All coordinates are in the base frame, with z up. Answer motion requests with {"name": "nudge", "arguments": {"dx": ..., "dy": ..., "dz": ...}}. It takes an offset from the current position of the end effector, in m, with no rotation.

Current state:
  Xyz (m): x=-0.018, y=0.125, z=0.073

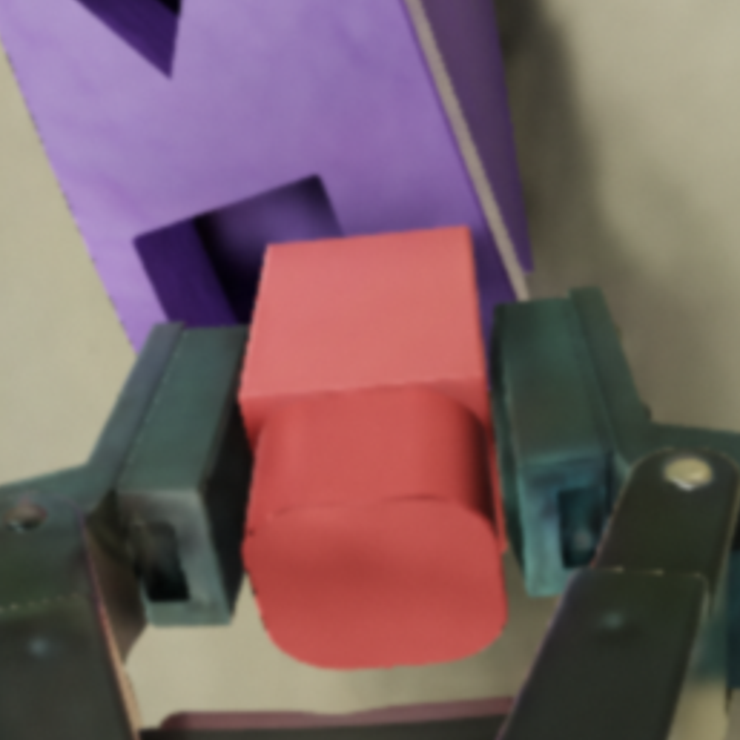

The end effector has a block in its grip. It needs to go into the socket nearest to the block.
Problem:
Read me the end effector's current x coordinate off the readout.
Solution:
-0.018 m
